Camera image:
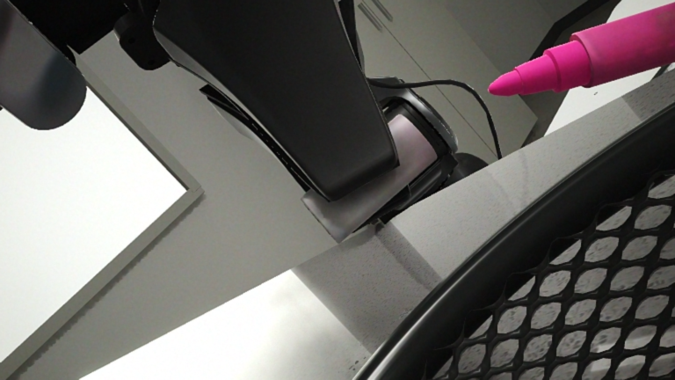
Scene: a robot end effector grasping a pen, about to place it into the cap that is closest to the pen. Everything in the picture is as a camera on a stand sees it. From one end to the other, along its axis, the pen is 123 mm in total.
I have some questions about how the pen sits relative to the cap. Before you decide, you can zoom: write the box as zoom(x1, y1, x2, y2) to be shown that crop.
zoom(350, 0, 580, 230)
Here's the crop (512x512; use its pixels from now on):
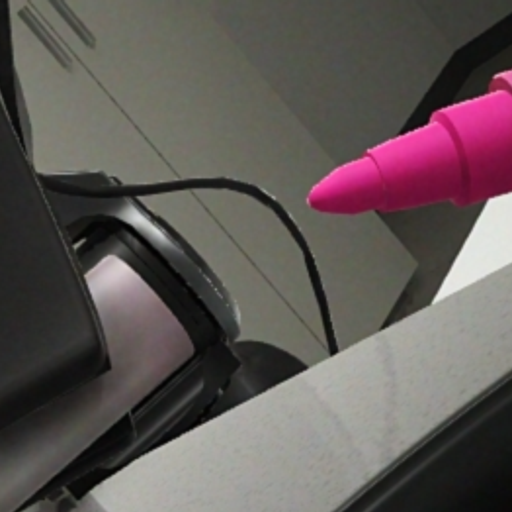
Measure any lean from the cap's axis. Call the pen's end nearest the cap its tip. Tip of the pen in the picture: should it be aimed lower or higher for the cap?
lower
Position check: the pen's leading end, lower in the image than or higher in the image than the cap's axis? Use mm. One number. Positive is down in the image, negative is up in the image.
3
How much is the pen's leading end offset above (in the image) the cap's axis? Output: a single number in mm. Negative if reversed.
-3
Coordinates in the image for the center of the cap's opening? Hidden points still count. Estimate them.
(150, 306)
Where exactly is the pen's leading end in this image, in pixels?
(309, 202)
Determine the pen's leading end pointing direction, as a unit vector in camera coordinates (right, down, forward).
[-0.96, 0.29, -0.01]
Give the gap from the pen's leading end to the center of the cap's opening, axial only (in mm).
22 mm
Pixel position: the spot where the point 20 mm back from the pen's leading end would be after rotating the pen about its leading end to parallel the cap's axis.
(435, 93)
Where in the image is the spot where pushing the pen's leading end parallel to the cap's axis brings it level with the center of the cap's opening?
(166, 325)
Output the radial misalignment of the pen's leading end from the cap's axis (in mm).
3 mm
